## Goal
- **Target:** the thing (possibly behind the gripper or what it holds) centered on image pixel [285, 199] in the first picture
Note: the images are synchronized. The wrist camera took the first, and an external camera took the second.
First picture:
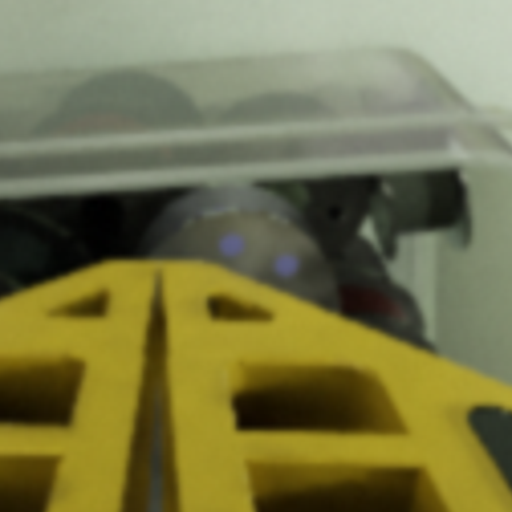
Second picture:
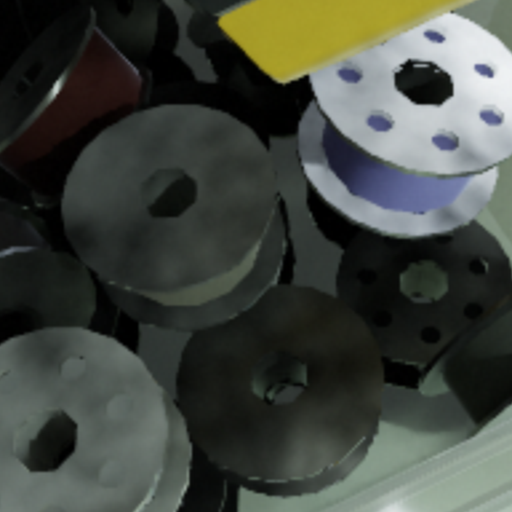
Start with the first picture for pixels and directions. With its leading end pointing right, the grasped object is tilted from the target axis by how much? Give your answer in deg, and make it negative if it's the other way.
-3
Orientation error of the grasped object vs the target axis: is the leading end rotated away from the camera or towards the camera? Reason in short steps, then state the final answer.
Leading end at (228,274)
10 mm back along its center line: (237,315)
If it were straight, that would be at (236,336)
The difference has a component of 18.3 px towards the camera
At about 8.15 px/mm, that's 18.3 / 8.15 = 2.2 mm
Its back end leans asin(2.2 / 10) = 13° that way, so its leading end points away from the camera
=> Away
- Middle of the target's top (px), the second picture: (424,281)
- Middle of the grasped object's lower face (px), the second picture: (397,154)
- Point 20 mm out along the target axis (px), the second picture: (446,168)
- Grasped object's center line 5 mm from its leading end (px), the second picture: (411,116)
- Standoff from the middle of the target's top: 13.6 mm
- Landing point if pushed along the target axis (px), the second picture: (390,231)
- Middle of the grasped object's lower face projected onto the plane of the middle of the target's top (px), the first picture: (220,205)
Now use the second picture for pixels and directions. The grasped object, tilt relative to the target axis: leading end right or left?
Left
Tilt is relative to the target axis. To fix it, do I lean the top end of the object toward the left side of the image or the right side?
Left side
